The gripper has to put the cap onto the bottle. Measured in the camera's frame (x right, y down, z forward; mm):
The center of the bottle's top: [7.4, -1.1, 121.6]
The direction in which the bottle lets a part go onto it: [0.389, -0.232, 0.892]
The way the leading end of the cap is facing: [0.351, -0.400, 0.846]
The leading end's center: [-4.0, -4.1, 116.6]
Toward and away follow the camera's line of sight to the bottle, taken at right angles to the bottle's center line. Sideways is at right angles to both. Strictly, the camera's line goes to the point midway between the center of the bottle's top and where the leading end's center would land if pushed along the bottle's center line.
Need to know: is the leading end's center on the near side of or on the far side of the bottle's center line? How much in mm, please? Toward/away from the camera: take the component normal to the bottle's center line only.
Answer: far side, 5.4 mm
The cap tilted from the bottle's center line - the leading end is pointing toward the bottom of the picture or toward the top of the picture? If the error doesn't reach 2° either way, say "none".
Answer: up
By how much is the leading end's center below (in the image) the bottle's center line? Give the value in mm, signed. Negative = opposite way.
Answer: -8.3
